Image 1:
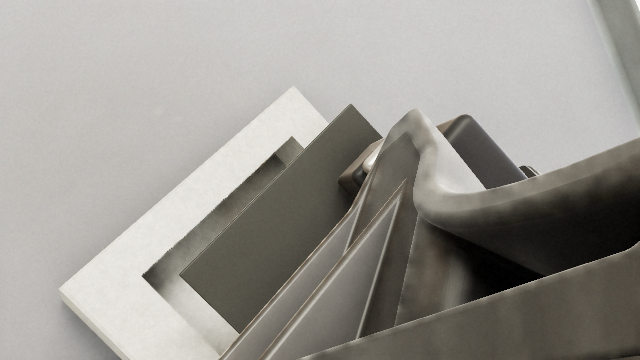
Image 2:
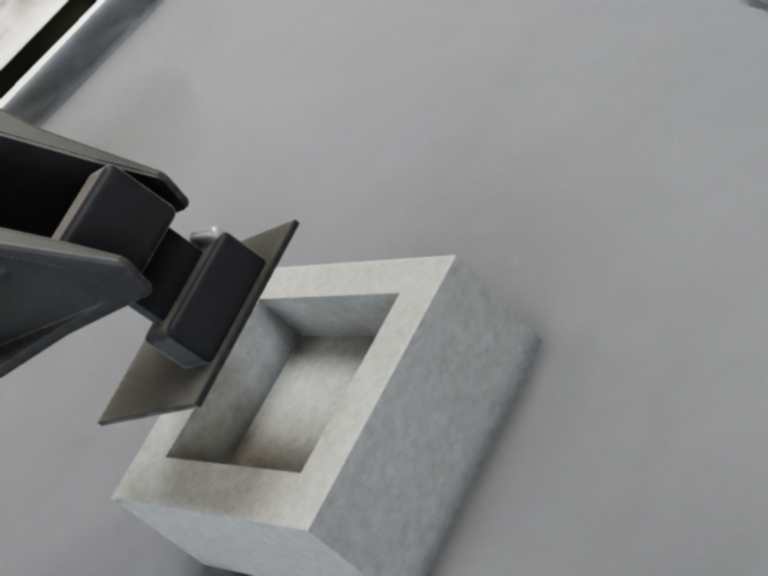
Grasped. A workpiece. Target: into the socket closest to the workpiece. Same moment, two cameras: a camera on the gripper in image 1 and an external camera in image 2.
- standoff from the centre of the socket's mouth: 33.2 mm
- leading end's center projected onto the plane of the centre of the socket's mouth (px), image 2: (274, 393)
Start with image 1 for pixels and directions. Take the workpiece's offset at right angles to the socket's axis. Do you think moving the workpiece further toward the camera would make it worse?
No
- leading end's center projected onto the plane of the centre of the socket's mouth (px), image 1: (300, 270)
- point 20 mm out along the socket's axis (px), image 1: (305, 256)
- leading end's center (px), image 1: (340, 256)
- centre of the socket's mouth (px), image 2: (278, 378)
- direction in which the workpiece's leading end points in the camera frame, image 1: [-0.29, 0.13, 0.95]
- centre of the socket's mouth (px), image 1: (285, 264)
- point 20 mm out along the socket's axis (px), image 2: (232, 339)
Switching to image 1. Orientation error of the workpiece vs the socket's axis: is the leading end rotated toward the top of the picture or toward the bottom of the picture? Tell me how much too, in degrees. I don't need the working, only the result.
up, 6 deg
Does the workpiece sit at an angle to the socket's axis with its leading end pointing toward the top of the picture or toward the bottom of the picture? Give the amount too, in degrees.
up, 6 deg
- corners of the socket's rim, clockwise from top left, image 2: (259, 299), (399, 293), (300, 473), (165, 457)
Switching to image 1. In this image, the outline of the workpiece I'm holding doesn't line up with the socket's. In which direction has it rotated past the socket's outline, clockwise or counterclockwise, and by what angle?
Counterclockwise, 2°.
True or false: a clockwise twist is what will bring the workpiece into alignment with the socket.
True
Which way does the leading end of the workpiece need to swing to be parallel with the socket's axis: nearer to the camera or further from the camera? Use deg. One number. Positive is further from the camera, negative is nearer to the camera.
-8
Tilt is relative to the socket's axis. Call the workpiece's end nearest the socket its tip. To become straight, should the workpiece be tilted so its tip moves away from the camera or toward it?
It should be tilted so its tip moves toward the camera.
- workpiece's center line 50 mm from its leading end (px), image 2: (53, 230)
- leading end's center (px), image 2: (197, 328)
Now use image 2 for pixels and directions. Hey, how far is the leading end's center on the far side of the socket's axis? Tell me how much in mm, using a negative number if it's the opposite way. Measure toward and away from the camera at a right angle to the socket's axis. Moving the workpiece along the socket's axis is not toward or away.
-4.3
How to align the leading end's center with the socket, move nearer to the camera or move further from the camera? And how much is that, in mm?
further, 4.3 mm
